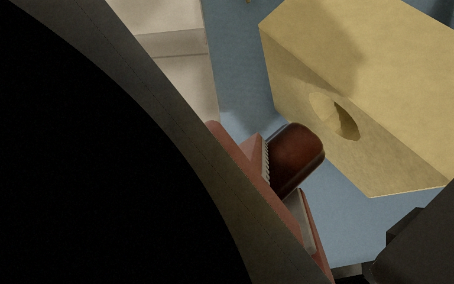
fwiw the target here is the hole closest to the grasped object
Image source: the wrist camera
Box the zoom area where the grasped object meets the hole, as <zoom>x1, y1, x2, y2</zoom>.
<zoom>220, 30, 380, 190</zoom>
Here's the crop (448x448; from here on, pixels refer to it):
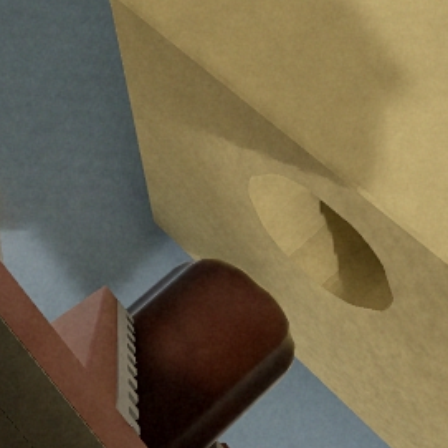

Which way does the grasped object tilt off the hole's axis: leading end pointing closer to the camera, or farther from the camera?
Farther

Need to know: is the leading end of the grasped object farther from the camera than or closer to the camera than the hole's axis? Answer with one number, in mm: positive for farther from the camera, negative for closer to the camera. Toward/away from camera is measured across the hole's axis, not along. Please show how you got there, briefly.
Leading end at (248, 302), hole at (315, 243)
Gap along the axis ≈ 14.8 mm
Pushed straight in, it lands at (312, 245)
Its miss has a component of 4.4 px farther from the camera
Scale that way ≈ 2.05 px/mm
Offset = 4.4 / 2.05 = 2.1 mm
Final answer: 2.1

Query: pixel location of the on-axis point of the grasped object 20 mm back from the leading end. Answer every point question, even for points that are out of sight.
(167, 375)

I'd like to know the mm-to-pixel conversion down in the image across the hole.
5.9

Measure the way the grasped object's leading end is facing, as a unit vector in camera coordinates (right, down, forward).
[0.76, -0.63, 0.17]

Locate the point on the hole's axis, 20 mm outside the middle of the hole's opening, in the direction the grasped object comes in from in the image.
(228, 320)

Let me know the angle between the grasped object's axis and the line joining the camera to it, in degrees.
66 degrees

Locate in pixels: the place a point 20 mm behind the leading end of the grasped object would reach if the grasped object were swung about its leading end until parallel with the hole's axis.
(163, 377)
